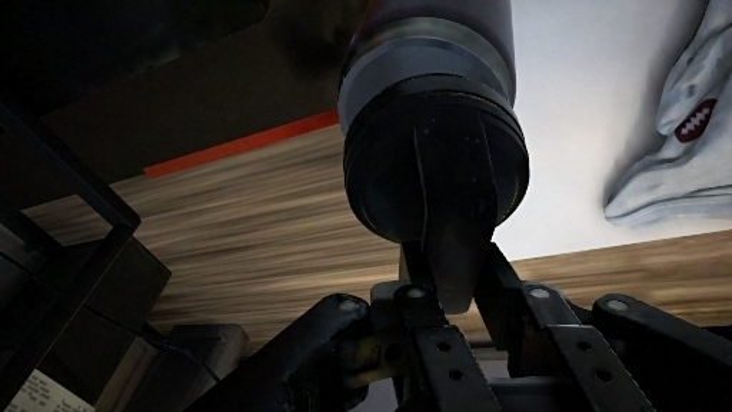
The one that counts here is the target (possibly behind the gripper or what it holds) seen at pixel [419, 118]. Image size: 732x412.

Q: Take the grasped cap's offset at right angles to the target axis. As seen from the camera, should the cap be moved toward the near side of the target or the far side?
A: near
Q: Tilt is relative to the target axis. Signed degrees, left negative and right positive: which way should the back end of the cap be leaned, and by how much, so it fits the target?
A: -11.4°
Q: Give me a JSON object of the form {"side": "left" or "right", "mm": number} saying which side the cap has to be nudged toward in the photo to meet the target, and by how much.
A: {"side": "left", "mm": 5.9}
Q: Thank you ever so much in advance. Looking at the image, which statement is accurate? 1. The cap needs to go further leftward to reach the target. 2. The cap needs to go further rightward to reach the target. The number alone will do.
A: 1
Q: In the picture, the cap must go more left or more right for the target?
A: More left
